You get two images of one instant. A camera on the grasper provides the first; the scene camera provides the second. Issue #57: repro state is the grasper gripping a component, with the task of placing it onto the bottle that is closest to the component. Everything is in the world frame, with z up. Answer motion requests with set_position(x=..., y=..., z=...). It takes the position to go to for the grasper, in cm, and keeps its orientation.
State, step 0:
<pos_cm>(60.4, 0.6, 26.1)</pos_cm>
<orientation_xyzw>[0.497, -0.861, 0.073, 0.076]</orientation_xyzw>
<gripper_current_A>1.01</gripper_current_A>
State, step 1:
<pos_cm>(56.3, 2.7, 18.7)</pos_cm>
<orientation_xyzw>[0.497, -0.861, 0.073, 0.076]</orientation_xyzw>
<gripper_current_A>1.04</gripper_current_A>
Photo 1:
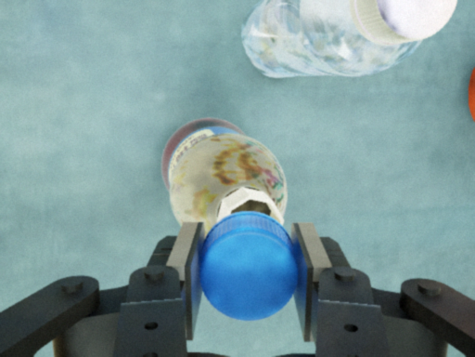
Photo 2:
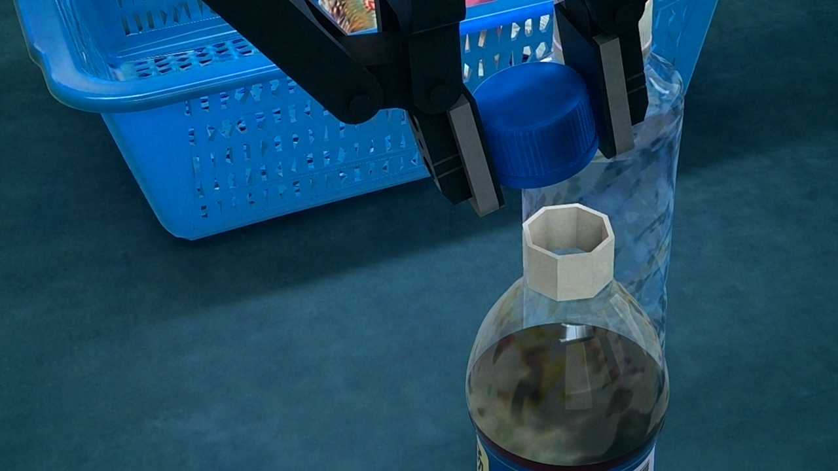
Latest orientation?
[0.497, -0.861, 0.073, 0.076]
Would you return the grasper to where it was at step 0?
set_position(x=60.4, y=0.6, z=26.1)
